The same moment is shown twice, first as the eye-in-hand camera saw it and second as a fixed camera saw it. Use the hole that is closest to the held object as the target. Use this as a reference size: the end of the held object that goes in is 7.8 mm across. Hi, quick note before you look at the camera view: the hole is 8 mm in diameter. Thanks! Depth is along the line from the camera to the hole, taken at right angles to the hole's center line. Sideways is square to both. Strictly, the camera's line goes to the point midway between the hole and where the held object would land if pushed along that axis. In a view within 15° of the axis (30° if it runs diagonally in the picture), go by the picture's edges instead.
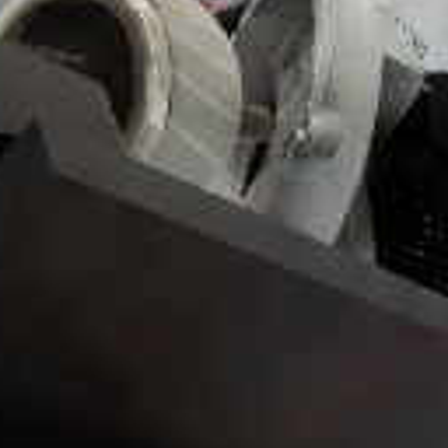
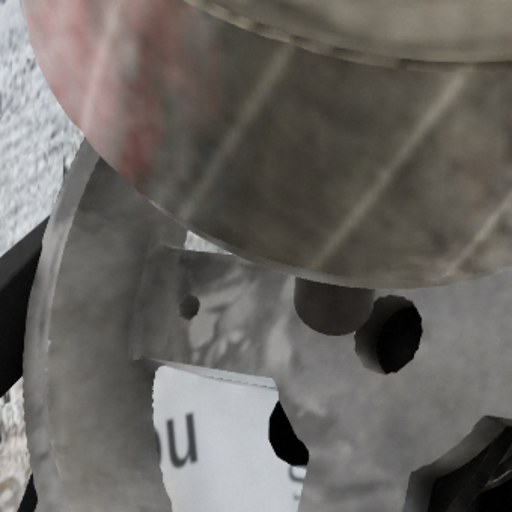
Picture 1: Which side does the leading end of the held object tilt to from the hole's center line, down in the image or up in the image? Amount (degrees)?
Up, 5°
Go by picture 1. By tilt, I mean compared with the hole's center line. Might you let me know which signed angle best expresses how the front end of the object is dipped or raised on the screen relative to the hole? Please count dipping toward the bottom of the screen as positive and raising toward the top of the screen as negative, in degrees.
-5°
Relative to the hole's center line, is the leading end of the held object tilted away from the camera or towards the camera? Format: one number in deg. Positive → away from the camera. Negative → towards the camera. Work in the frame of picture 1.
41
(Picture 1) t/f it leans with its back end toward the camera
true
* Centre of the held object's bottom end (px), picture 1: (260, 125)
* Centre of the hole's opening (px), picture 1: (290, 146)
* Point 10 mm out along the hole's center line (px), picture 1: (249, 131)
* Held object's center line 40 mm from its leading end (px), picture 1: (152, 105)
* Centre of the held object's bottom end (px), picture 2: (333, 300)
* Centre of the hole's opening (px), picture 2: (387, 334)
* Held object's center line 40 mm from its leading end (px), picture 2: (369, 26)
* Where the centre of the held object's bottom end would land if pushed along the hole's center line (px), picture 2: (378, 320)
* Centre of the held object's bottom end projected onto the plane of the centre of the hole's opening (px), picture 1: (292, 137)
